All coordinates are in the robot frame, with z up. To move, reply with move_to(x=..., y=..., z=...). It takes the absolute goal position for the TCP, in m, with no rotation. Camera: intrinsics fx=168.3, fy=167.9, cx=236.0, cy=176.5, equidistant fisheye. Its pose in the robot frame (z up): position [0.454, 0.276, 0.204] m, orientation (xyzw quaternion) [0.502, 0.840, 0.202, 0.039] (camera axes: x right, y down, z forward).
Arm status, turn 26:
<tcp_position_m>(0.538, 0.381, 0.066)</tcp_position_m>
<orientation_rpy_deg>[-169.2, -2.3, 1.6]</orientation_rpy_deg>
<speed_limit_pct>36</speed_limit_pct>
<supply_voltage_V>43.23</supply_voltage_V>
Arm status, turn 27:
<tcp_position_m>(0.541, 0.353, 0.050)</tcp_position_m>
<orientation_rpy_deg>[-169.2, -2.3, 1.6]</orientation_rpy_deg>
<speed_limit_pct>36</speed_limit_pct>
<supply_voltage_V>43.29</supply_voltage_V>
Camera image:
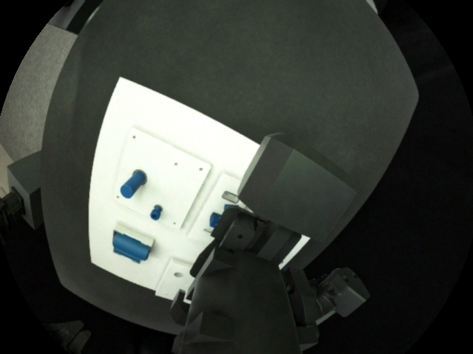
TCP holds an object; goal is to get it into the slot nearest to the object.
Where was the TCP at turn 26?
(0.538, 0.381, 0.066)
